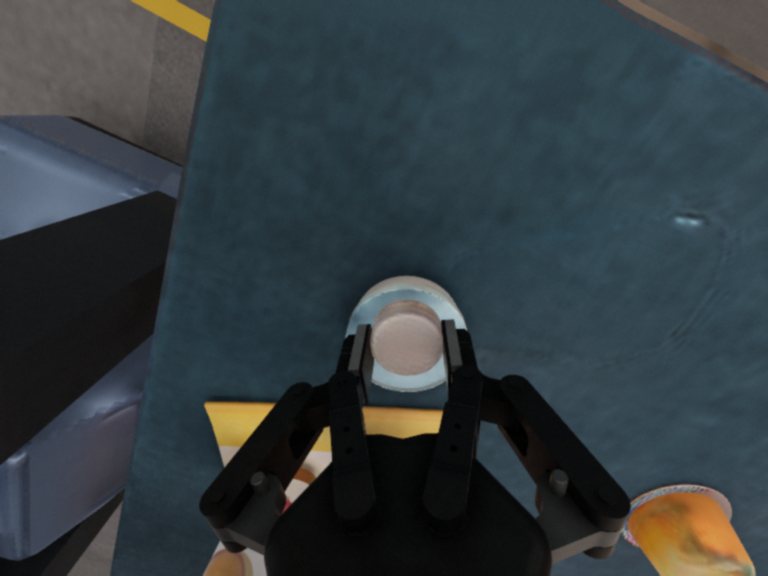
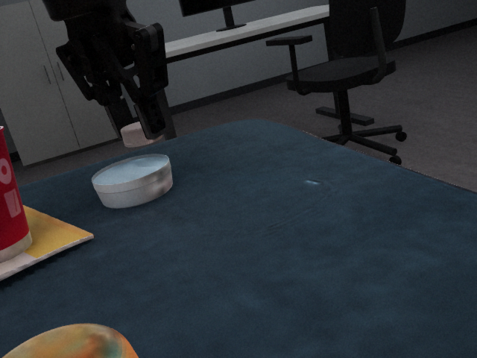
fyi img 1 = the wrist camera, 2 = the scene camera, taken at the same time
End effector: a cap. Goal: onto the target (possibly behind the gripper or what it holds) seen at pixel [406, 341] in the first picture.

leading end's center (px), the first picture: [407, 330]
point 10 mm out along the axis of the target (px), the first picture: [406, 350]
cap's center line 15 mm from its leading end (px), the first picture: [406, 344]
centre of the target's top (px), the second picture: [131, 171]
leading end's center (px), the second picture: [143, 140]
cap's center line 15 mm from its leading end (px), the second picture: [139, 126]
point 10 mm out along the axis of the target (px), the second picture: [128, 162]
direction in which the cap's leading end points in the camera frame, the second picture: [0.20, 0.92, 0.34]
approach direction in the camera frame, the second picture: [0.21, 0.91, 0.36]
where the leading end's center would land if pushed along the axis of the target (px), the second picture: [150, 162]
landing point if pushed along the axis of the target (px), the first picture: [407, 309]
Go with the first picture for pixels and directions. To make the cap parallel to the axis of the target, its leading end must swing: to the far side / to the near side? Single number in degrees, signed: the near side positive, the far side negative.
+1
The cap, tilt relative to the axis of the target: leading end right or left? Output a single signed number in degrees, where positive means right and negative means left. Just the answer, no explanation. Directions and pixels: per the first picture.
+1
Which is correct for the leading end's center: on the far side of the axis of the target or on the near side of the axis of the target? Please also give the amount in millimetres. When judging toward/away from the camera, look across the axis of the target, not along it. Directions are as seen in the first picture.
near side, 23 mm
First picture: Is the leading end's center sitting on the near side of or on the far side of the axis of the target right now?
near side
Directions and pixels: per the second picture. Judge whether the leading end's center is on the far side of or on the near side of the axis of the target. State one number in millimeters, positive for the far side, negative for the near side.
+11
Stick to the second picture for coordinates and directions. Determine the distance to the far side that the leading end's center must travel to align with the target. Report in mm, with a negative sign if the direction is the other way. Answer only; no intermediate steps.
-11
